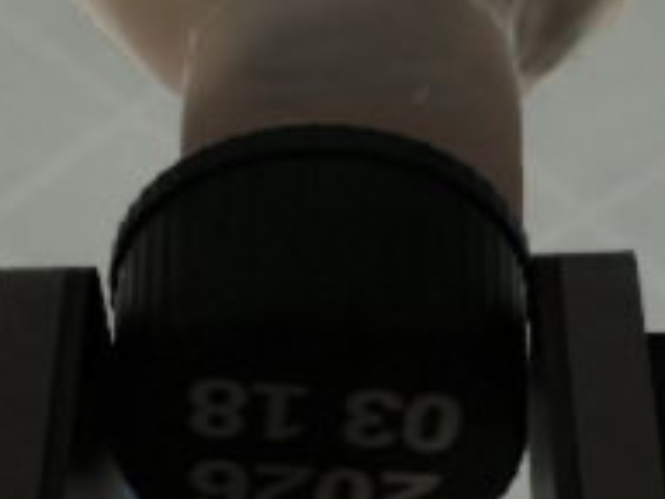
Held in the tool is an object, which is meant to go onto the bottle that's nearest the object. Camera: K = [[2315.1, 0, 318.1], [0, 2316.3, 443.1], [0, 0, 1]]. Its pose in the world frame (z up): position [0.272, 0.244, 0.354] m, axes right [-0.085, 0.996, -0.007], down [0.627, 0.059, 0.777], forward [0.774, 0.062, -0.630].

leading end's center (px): [321, 274]
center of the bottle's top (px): [351, 224]
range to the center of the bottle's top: 16.8 cm
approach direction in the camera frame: [0.01, -0.78, 0.63]
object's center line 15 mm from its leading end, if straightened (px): [320, 435]
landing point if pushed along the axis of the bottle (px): [321, 250]
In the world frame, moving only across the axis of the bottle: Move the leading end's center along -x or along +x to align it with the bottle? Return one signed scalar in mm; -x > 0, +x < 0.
2.9
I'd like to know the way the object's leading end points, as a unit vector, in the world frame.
[-0.01, 0.00, -1.00]
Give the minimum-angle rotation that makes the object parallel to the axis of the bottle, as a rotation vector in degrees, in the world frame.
[0, 0, 0]
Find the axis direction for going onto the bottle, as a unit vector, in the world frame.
[0.00, 0.00, -1.00]
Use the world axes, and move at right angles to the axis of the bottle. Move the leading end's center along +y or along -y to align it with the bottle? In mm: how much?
+y, 1.9 mm
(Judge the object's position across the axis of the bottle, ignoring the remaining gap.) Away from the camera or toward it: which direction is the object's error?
Away from the camera.
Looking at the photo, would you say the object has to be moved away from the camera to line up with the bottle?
No
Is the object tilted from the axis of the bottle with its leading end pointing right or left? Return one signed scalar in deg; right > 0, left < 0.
0
